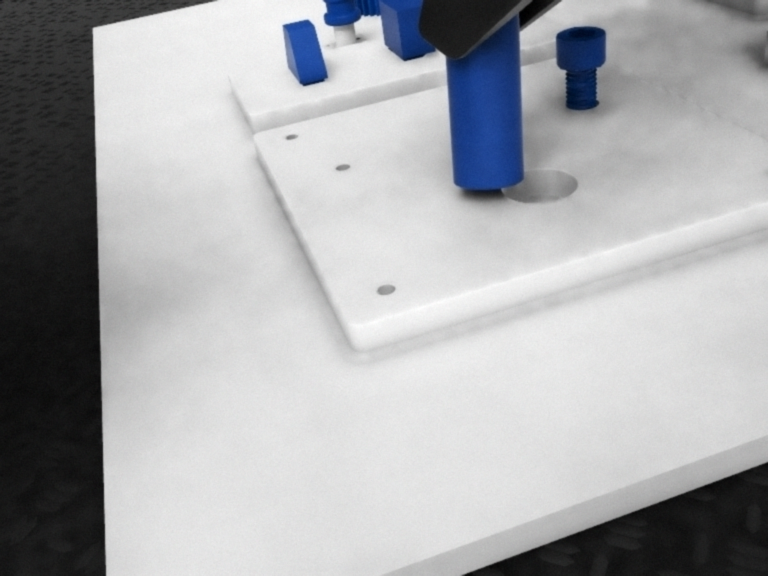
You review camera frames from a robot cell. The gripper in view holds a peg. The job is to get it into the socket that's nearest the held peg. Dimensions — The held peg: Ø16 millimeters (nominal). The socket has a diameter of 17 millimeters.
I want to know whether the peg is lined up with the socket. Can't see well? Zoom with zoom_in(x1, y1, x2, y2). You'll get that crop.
zoom_in(330, 0, 660, 330)
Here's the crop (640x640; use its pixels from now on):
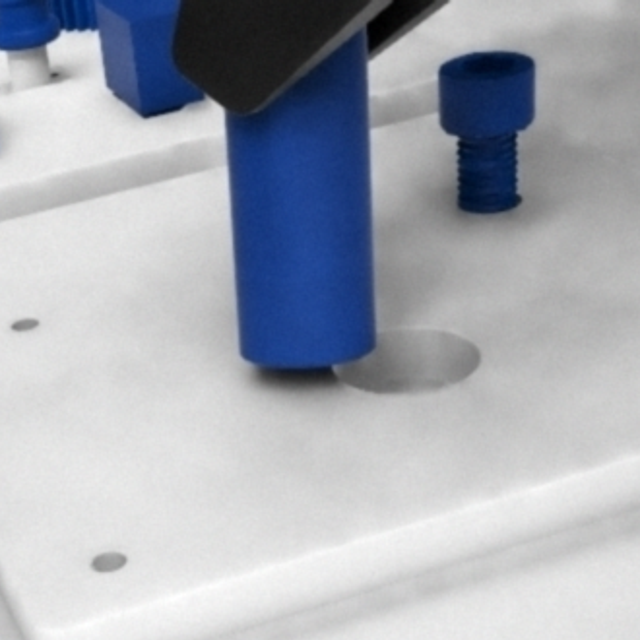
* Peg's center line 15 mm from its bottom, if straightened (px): [298, 232]
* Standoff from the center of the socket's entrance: 3 mm
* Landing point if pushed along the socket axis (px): [309, 378]
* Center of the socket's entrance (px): [405, 358]
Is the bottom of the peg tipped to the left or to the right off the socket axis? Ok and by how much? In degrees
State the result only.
Left, 1.2°
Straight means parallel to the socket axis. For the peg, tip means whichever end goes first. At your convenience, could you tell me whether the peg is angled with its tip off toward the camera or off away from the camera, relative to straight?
Toward
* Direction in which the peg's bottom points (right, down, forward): [0.09, 0.93, 0.35]
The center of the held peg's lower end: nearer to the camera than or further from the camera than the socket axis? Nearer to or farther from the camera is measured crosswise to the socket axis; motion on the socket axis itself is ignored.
Nearer
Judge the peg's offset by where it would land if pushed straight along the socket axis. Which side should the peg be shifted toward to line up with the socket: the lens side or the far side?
the far side
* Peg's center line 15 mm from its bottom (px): [301, 223]
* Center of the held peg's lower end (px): [307, 352]
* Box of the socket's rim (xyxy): [332, 327, 480, 393]
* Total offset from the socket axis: 12 mm
